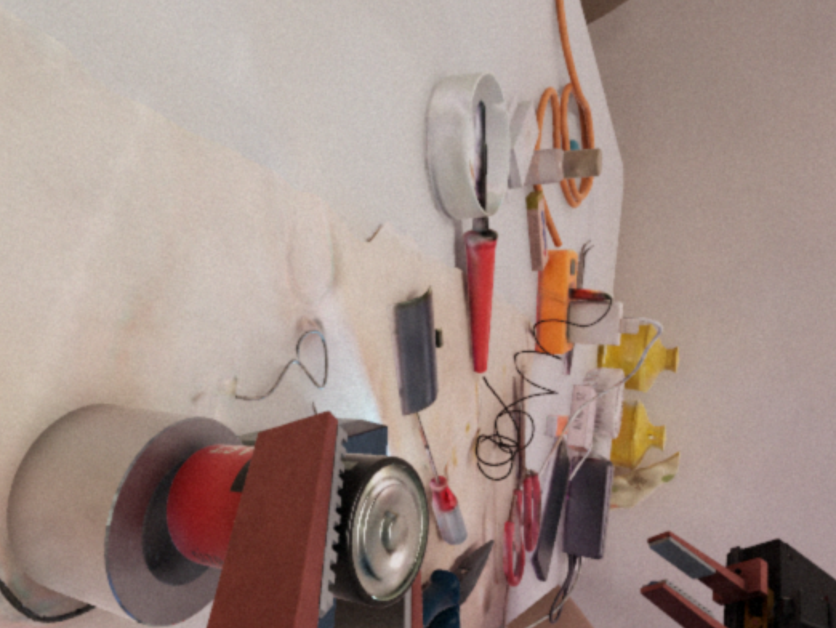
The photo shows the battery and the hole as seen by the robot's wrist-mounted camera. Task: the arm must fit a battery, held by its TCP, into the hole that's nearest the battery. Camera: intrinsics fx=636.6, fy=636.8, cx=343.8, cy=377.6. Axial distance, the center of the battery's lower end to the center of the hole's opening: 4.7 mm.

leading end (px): [214, 503]
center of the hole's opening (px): [191, 520]
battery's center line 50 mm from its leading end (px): [364, 526]
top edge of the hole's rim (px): [209, 457]
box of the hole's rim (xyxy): [141, 456, 232, 585]
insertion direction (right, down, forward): [-0.86, -0.08, 0.50]
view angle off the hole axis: 49.2 degrees
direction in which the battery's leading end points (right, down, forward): [-0.79, 0.02, 0.62]
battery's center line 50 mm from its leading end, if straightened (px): [380, 541]
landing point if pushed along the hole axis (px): [201, 500]
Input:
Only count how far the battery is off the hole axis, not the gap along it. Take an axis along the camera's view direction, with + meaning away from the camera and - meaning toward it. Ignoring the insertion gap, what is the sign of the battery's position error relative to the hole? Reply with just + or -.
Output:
+
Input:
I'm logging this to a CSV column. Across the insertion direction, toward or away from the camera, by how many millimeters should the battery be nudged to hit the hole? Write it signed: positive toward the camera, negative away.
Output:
1.6
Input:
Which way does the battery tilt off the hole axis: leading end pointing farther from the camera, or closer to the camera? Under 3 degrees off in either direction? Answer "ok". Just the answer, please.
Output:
farther
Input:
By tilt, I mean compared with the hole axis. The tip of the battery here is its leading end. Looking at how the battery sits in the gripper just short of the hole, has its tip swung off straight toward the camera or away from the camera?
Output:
Its tip has swung 9.6° away from the camera.
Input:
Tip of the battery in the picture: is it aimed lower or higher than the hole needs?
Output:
lower
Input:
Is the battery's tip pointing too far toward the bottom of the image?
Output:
Yes
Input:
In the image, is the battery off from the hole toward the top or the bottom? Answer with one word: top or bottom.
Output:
top
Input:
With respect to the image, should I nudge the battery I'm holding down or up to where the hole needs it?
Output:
down
